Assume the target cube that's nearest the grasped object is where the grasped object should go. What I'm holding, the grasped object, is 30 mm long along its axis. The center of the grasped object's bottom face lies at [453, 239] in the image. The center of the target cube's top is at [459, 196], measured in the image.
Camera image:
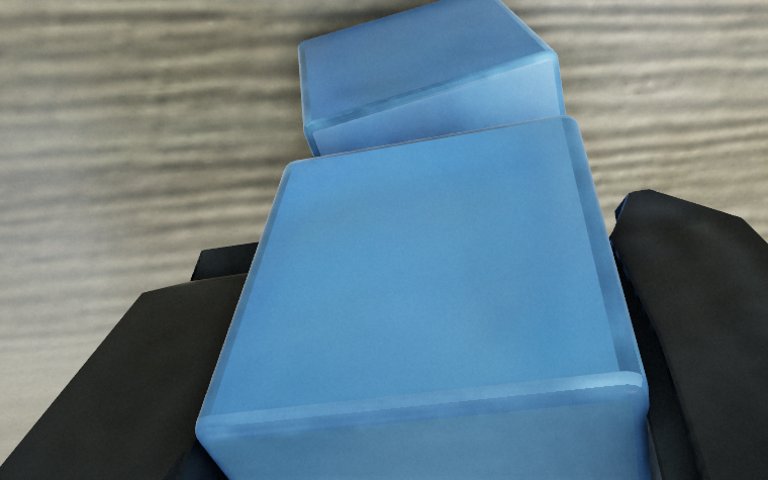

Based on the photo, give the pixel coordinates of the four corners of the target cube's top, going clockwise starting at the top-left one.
[299, 127], [559, 47], [589, 252], [375, 322]

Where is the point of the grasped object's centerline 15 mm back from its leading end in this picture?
[452, 354]

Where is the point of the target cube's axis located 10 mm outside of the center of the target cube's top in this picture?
[481, 245]

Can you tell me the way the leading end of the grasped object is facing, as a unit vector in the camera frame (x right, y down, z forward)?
[0.03, -0.59, 0.80]

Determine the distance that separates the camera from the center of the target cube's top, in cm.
8.1 cm

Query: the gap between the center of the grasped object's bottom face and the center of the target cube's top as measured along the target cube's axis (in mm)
9.0

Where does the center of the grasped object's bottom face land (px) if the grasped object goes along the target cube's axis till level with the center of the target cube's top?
[436, 196]

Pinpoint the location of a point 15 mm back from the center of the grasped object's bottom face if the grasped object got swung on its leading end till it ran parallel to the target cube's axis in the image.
[491, 337]

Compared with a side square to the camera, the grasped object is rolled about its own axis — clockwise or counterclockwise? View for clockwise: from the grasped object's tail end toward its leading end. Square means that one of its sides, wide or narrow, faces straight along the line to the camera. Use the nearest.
Counterclockwise

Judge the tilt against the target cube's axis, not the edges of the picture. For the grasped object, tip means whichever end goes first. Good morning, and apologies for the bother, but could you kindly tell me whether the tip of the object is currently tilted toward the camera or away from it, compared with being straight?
Toward

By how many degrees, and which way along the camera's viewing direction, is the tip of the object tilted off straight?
3° toward the camera

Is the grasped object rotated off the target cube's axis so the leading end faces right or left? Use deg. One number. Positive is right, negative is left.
15

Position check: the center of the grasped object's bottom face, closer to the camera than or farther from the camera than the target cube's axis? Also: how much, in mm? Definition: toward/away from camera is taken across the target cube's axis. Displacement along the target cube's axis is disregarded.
1.4 mm closer

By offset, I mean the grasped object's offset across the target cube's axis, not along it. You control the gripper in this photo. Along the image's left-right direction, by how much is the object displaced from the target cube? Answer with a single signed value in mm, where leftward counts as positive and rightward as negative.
+2.6 mm

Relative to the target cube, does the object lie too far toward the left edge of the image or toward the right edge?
It lies too far toward the left edge.
